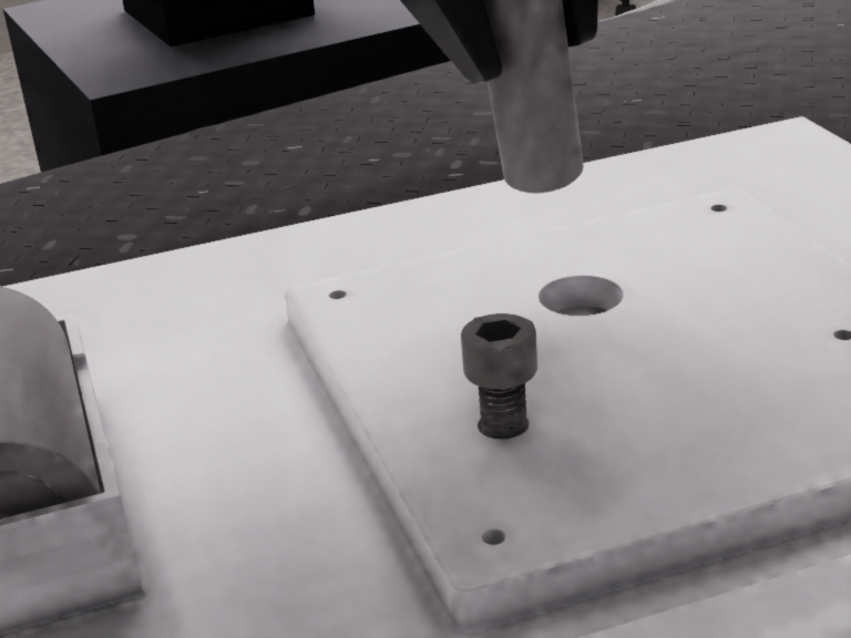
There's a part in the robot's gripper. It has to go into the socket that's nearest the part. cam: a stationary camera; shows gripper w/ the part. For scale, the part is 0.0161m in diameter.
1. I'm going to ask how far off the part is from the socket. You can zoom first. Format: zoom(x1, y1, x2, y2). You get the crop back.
zoom(350, 0, 850, 500)
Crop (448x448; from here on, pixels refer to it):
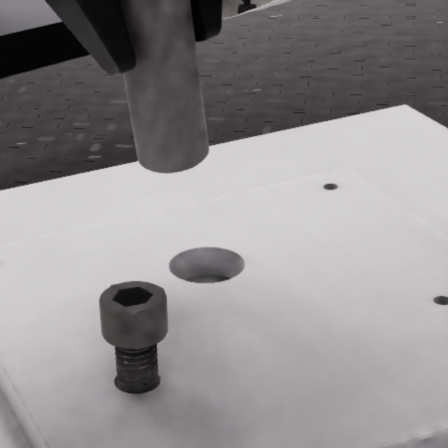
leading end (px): (173, 154)
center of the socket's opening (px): (206, 264)
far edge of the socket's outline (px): (205, 246)
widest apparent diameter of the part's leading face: 72 px
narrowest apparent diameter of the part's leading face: 38 px
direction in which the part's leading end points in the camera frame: [0.18, 0.77, 0.61]
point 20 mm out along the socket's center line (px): (204, 184)
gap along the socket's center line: 25 mm
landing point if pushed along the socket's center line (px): (177, 254)

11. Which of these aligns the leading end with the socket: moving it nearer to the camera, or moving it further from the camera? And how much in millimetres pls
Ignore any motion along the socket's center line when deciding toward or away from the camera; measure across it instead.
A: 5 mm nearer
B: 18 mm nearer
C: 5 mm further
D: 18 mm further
A

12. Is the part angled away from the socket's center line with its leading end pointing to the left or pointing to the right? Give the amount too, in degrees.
right, 5°

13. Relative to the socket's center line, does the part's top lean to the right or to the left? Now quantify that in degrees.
left, 5°

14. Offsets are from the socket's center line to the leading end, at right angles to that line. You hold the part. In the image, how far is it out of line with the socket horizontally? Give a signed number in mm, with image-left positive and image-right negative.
+7 mm

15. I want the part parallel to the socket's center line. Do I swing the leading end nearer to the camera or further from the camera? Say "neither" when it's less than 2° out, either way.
nearer
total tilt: 11°
